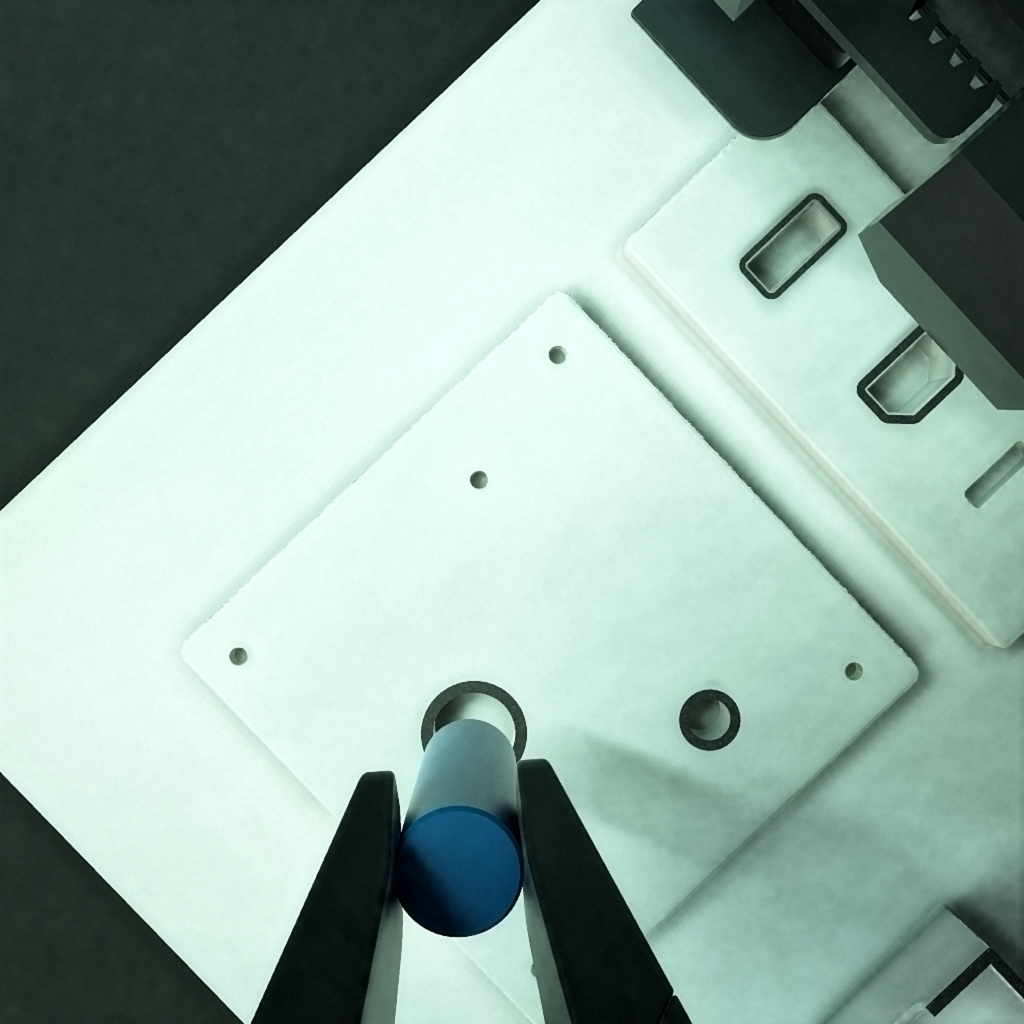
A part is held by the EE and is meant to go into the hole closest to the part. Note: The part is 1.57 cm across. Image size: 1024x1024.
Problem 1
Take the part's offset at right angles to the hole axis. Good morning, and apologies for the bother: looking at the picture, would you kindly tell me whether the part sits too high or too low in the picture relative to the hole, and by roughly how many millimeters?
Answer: Too high, by 4.1 mm
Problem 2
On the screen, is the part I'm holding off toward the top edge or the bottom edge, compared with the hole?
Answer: top
